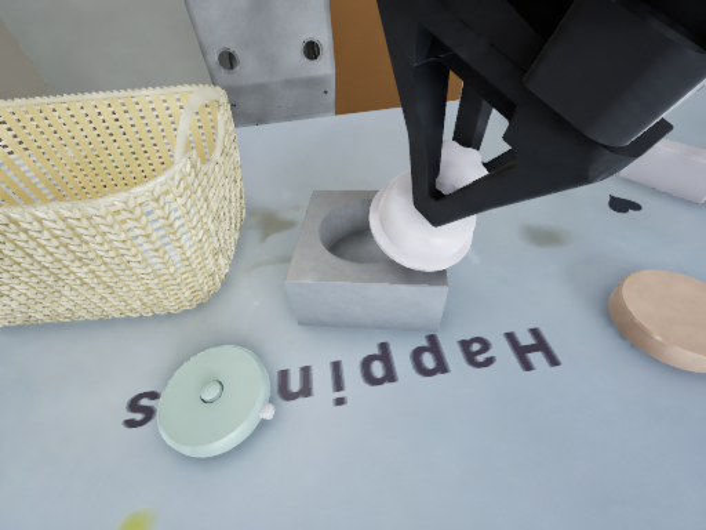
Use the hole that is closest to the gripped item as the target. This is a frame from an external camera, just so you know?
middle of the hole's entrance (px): (368, 227)
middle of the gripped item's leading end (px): (419, 224)
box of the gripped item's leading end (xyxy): [369, 183, 469, 271]
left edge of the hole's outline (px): (319, 226)
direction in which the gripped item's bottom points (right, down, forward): [-0.16, 0.44, 0.89]
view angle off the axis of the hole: 50°
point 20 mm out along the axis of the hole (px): (367, 198)
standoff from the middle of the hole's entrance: 15 mm
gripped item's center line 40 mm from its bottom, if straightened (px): (428, 148)
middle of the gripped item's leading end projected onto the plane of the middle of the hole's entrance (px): (417, 246)

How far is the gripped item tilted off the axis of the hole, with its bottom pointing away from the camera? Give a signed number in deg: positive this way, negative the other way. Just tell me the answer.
16

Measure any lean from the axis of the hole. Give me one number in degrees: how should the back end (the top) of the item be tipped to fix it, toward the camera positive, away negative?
-16°

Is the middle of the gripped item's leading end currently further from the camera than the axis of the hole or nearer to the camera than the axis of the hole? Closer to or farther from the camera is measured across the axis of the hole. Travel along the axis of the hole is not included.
nearer

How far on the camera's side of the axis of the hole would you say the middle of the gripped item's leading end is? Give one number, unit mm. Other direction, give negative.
14

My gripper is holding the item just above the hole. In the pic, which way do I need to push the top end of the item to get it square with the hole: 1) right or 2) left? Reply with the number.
2

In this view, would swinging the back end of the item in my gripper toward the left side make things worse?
No
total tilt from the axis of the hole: 21°
